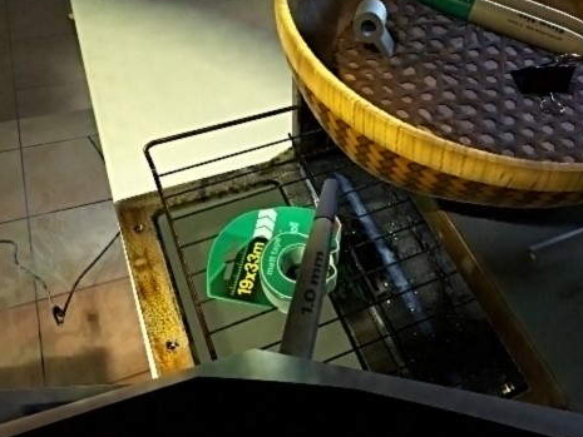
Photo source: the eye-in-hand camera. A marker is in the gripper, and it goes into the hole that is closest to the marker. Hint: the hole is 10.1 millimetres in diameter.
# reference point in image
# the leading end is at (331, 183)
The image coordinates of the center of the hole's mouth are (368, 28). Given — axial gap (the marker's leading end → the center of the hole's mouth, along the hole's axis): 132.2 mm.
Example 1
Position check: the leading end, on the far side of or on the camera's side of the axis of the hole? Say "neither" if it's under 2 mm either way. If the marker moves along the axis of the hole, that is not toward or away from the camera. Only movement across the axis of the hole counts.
neither

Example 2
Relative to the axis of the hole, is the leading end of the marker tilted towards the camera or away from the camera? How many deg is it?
away, 1°
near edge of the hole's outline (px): (370, 20)
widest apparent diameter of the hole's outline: 17 px
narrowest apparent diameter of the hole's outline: 15 px
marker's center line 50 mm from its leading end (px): (313, 271)
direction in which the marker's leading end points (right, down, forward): [0.12, -0.85, 0.50]
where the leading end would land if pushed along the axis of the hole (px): (368, 28)
